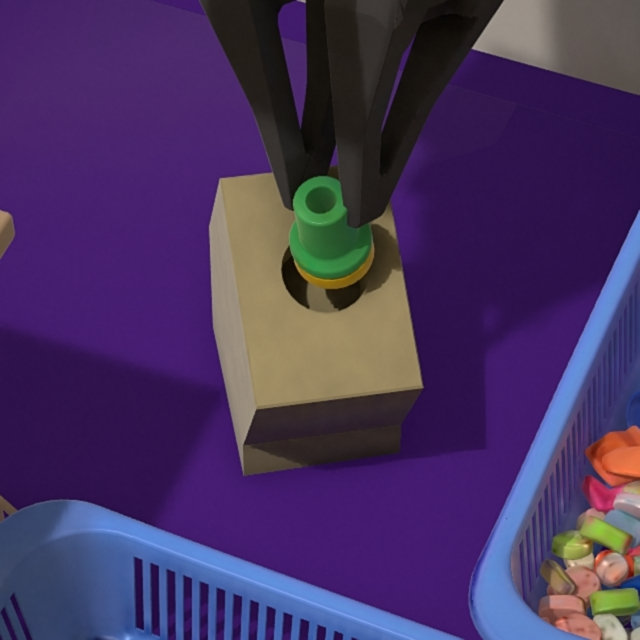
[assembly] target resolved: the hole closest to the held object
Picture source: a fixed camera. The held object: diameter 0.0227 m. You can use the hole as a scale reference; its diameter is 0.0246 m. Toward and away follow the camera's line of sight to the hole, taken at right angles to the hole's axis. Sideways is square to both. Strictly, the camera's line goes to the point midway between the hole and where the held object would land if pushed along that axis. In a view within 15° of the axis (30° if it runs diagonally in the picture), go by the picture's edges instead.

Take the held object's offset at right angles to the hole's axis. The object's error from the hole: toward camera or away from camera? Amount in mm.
Away from camera, 4 mm.
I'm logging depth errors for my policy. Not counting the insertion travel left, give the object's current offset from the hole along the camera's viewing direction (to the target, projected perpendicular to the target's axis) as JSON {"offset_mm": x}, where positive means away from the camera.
{"offset_mm": 4}
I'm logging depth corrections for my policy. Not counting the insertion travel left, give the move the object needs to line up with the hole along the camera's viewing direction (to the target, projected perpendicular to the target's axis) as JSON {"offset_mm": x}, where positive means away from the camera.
{"offset_mm": -4}
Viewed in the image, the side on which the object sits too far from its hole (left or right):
Right
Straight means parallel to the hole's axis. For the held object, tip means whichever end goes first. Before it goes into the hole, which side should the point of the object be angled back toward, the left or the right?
It should be angled back toward the left.
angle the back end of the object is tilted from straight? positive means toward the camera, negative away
-5°
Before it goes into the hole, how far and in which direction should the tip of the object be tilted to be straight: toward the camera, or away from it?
5° away from the camera
